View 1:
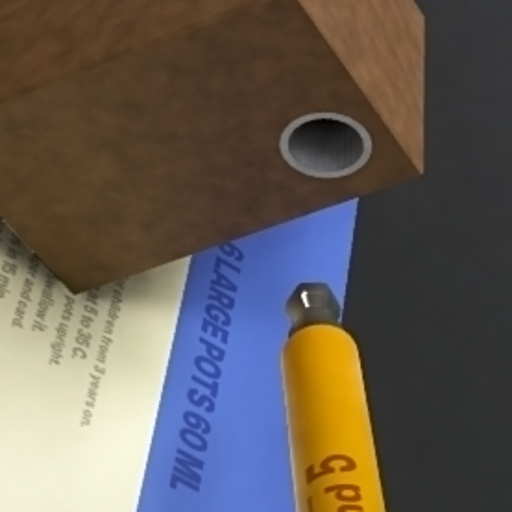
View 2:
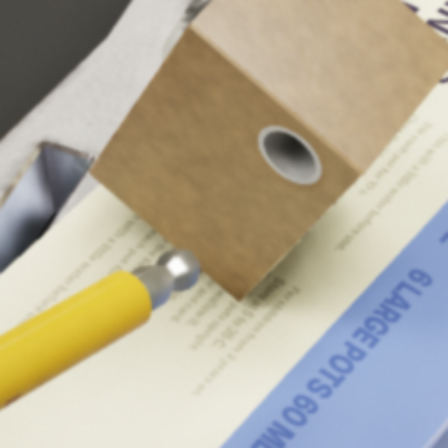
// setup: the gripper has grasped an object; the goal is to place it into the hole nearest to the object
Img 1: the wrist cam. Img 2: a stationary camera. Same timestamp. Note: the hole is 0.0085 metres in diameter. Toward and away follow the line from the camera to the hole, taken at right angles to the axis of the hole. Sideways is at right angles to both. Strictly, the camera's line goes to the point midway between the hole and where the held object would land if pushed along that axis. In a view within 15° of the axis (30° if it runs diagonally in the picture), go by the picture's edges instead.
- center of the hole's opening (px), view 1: [325, 145]
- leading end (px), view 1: [311, 298]
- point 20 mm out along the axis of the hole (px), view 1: [318, 279]
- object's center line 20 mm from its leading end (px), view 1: [325, 401]
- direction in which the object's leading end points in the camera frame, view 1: [-0.14, -0.44, 0.89]
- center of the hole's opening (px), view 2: [289, 155]
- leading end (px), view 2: [189, 263]
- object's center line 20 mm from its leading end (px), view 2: [85, 323]
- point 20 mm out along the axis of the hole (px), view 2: [207, 251]
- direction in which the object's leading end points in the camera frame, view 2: [0.56, -0.31, 0.77]
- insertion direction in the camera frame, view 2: [0.51, -0.62, 0.60]
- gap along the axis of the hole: 23.1 mm
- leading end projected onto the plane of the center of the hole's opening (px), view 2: [284, 152]
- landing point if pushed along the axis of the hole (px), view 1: [320, 142]
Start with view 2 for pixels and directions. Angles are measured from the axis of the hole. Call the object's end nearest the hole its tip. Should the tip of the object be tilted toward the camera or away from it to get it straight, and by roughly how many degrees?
Toward the camera, 15°
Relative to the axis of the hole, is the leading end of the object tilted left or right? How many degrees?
right, 14°
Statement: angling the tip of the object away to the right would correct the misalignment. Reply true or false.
false
